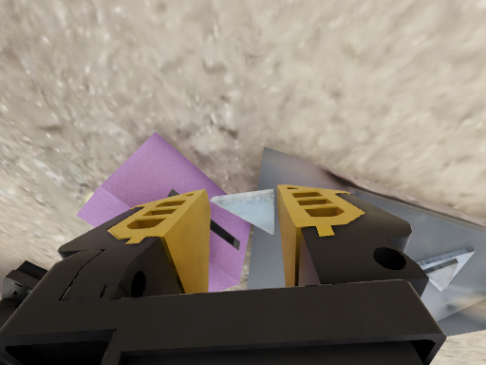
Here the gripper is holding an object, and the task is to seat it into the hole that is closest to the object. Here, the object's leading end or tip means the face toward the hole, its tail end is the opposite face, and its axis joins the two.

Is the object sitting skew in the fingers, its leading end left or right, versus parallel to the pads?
Left
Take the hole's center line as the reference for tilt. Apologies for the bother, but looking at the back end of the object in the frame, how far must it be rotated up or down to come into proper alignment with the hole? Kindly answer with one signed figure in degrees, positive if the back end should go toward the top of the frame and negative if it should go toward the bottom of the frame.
-10°
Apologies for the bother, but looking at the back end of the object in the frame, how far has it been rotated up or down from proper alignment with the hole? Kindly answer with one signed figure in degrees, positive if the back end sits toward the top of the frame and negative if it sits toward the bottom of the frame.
+10°
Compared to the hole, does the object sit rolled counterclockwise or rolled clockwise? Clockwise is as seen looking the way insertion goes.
Counterclockwise
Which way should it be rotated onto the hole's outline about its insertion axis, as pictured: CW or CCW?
CW
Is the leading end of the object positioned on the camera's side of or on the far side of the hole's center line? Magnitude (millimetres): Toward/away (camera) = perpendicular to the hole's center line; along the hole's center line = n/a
0.8 mm to the far side
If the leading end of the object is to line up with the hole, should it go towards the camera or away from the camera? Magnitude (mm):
0.8 mm towards
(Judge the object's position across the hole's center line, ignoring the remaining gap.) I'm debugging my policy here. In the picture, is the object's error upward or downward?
Downward
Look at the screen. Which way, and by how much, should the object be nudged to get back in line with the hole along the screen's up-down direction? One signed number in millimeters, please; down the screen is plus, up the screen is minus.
-8.9 mm
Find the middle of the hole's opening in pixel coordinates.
(206, 221)
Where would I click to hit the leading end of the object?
(244, 217)
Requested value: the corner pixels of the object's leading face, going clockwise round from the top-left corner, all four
(210, 196), (273, 231), (274, 236), (210, 201)
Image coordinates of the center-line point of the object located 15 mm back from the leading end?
(261, 201)
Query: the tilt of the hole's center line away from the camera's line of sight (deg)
46
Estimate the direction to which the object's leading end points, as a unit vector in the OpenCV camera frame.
[-0.61, 0.63, 0.48]
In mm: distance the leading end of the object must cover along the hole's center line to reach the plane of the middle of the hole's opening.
24.7 mm
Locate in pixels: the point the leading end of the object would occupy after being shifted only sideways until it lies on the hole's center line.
(234, 203)
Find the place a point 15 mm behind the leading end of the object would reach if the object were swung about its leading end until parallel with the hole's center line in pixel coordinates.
(264, 205)
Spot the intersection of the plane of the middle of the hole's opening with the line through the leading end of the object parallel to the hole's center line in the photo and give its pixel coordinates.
(215, 233)
